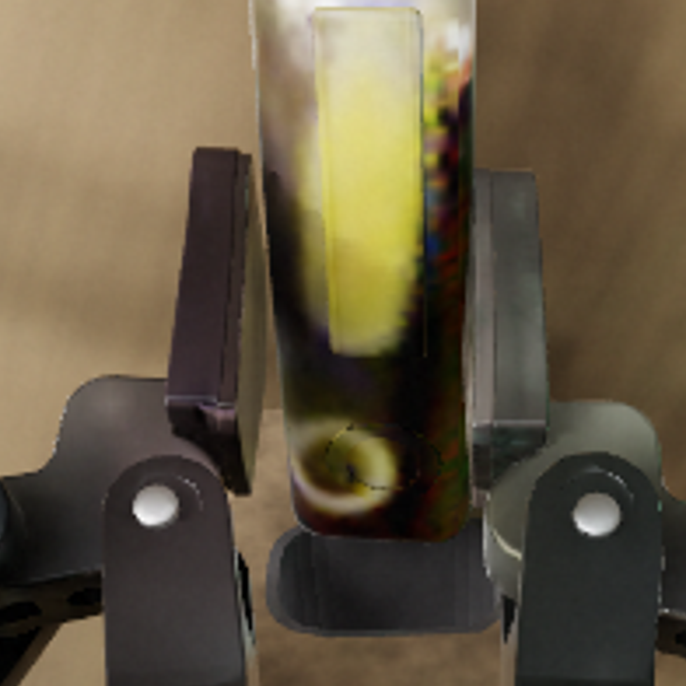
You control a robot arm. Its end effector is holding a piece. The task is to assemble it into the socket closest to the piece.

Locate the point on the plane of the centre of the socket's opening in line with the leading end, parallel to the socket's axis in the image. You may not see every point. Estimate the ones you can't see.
(384, 530)

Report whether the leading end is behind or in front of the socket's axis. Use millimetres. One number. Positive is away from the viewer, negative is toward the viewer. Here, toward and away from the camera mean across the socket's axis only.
9.2

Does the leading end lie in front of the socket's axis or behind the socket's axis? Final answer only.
Behind

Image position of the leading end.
(383, 519)

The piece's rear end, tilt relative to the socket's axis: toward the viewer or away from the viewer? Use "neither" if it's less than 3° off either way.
neither

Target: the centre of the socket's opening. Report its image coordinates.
(389, 575)
